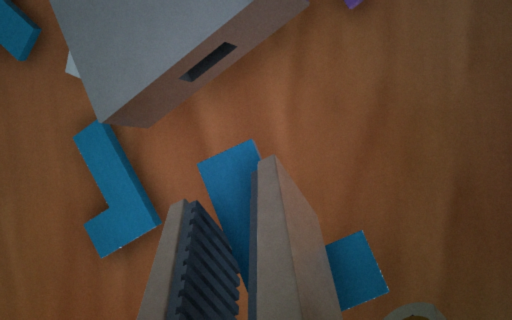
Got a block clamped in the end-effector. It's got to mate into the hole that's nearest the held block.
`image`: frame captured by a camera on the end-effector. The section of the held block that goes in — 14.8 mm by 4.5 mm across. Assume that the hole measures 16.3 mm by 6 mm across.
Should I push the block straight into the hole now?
Not yet. Swing the block's tail end 3° to the right and 4° toward the viewer, pivoting on its leading end. Twist it 19° anticlockwise, as seen from its tail end. Move the block 5.5 mm to the right and 1.3 mm toward the viewer. Then slide it straight in.
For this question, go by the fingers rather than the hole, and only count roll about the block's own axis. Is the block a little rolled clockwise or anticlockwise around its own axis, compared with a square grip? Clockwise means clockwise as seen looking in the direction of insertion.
Clockwise
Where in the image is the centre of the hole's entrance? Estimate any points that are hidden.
[207, 62]
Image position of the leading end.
[225, 152]
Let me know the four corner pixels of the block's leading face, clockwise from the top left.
[196, 163], [251, 138], [254, 141], [201, 166]
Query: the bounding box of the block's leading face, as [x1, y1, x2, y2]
[196, 138, 254, 166]
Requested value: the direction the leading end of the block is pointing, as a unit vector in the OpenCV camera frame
[-0.38, -0.90, 0.21]
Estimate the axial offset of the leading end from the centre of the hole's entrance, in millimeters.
23.1 mm
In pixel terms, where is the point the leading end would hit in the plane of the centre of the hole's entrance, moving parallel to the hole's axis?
[189, 74]
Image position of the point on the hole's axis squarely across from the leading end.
[245, 141]
